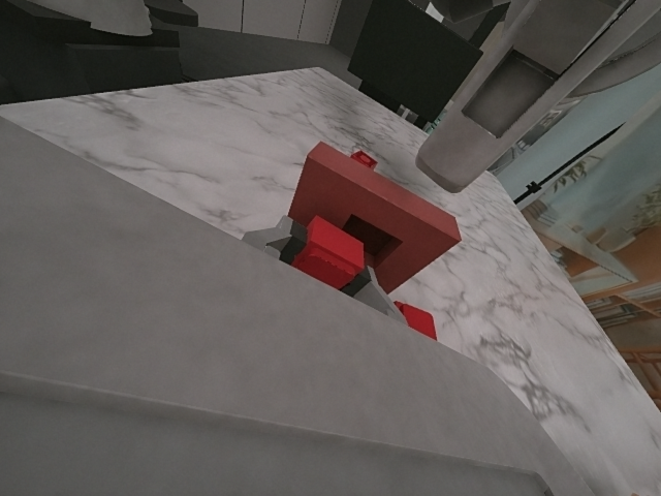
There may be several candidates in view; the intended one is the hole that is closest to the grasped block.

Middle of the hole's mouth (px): (363, 245)
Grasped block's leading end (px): (325, 245)
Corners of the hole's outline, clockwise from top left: (351, 213), (403, 241), (372, 271), (328, 249)
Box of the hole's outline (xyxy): [328, 213, 403, 271]
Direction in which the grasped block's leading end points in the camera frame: [0.09, -0.71, 0.70]
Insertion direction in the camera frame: [0.26, -0.67, 0.70]
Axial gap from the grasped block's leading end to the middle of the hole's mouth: 6.4 mm
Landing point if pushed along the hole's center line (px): (328, 238)
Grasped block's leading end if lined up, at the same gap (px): (361, 253)
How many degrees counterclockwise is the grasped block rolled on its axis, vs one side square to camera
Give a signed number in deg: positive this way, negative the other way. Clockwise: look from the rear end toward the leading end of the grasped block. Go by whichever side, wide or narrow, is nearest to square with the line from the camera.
-27
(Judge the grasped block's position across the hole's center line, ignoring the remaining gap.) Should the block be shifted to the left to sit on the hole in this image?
No
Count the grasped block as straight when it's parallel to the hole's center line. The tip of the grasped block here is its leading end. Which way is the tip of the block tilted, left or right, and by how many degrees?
Left, 10 degrees
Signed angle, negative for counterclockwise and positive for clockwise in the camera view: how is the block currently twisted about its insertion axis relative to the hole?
11°
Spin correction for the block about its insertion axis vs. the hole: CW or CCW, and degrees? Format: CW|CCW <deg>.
CCW 11
